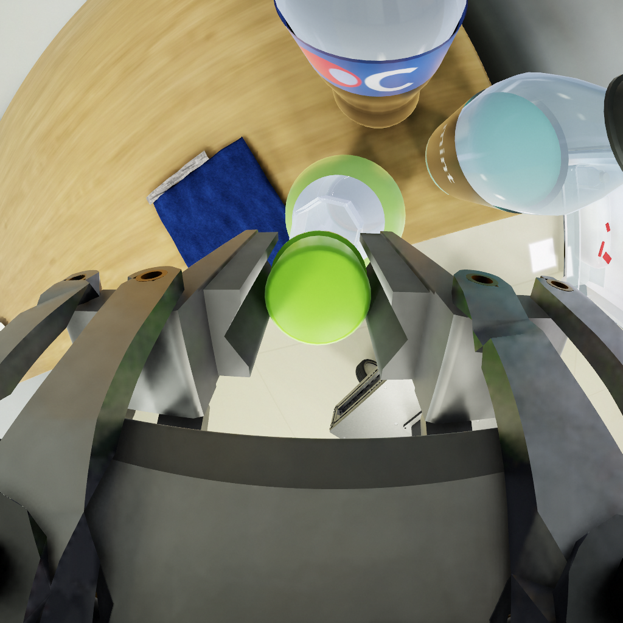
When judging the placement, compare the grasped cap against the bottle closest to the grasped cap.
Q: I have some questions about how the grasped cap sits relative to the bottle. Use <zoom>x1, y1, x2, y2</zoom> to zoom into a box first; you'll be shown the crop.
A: <zoom>220, 150, 470, 400</zoom>
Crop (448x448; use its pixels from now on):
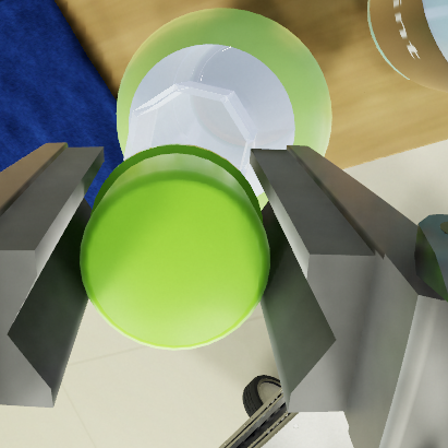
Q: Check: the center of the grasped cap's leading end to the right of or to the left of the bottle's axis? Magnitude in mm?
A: left, 0.2 mm
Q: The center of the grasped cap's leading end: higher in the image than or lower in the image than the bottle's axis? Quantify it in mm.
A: lower, 13.7 mm
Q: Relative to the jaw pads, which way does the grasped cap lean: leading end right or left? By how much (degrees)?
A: 0 degrees
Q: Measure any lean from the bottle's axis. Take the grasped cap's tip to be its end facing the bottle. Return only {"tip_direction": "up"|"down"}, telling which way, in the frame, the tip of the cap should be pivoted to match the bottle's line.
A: {"tip_direction": "up"}
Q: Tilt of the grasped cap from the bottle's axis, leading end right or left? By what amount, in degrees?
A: left, 10 degrees
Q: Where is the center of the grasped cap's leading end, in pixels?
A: [176, 229]
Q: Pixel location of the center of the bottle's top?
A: [186, 150]
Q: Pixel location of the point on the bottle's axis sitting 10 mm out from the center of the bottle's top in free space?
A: [177, 158]
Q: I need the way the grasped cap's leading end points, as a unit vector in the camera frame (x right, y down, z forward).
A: [0.04, -0.37, 0.93]
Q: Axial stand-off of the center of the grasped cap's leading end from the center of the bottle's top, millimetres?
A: Can't tell exactly from nearly end-on: probably 4 to 16 mm. A side view would help.
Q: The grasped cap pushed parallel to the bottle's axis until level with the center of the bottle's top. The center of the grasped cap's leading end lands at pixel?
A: [185, 215]
